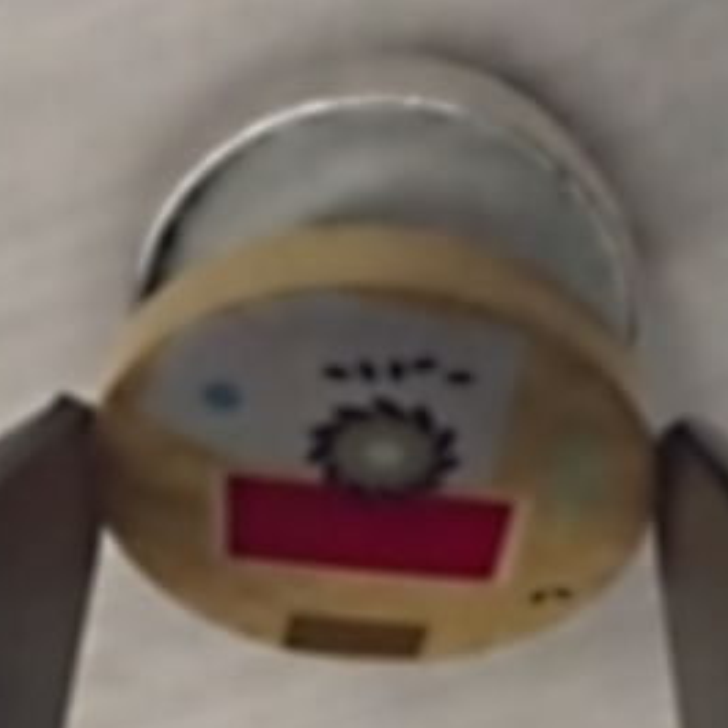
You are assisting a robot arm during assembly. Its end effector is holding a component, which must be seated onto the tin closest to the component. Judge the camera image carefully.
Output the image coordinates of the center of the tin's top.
(381, 341)

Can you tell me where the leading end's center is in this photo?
(374, 451)

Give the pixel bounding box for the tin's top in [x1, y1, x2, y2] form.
[126, 90, 637, 549]

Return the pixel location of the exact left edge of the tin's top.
(125, 329)

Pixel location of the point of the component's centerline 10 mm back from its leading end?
(370, 511)

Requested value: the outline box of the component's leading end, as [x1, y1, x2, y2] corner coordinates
[97, 225, 655, 614]

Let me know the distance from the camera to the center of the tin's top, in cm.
15.9 cm

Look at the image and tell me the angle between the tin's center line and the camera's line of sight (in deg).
27°

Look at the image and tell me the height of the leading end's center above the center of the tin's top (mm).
10.9 mm

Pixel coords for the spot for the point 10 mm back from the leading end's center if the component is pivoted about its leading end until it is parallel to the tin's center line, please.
(372, 496)

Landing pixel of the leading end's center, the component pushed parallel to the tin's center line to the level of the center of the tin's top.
(376, 407)

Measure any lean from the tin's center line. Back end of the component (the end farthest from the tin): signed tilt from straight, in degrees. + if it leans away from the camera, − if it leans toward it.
14°

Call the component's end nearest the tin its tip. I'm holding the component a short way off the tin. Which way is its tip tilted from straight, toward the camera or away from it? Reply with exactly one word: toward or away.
toward

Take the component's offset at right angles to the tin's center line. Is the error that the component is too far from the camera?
Yes
